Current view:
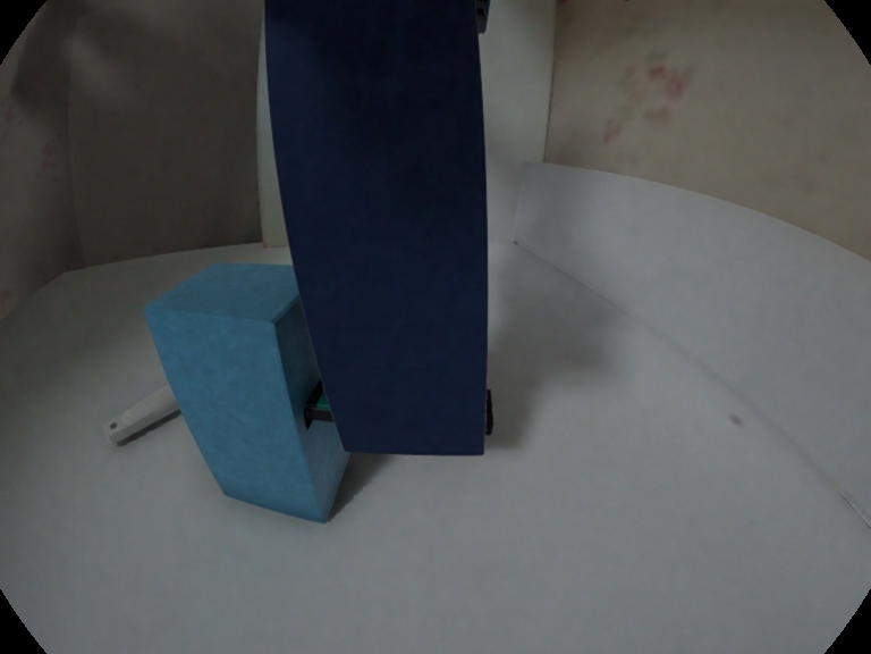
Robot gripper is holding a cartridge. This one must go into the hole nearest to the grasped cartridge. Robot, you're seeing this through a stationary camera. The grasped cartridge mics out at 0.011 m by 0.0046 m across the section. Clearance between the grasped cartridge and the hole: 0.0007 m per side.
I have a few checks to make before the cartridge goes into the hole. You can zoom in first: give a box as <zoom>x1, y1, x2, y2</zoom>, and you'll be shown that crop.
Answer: <zoom>270, 330, 390, 450</zoom>
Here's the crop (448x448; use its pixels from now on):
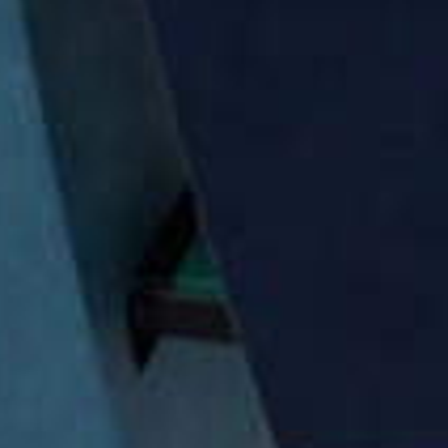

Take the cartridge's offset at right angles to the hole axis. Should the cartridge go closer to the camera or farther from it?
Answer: Farther

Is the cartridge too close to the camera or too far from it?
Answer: Too close

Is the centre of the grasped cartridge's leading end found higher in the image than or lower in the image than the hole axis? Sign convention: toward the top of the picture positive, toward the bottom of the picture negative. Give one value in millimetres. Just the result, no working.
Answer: 1.5

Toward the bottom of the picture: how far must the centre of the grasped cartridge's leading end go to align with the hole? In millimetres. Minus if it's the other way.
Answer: 1.5

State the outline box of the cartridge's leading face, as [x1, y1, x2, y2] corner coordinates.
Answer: [127, 175, 199, 333]

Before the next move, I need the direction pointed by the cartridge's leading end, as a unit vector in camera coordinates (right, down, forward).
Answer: [-1.00, -0.06, 0.06]

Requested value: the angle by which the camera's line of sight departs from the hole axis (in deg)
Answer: 69

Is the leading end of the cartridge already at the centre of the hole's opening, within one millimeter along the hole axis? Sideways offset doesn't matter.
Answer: Yes

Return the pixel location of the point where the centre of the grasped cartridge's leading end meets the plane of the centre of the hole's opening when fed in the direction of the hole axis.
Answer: (160, 249)

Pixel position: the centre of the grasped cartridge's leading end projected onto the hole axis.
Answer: (171, 277)

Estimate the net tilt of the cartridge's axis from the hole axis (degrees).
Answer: 2
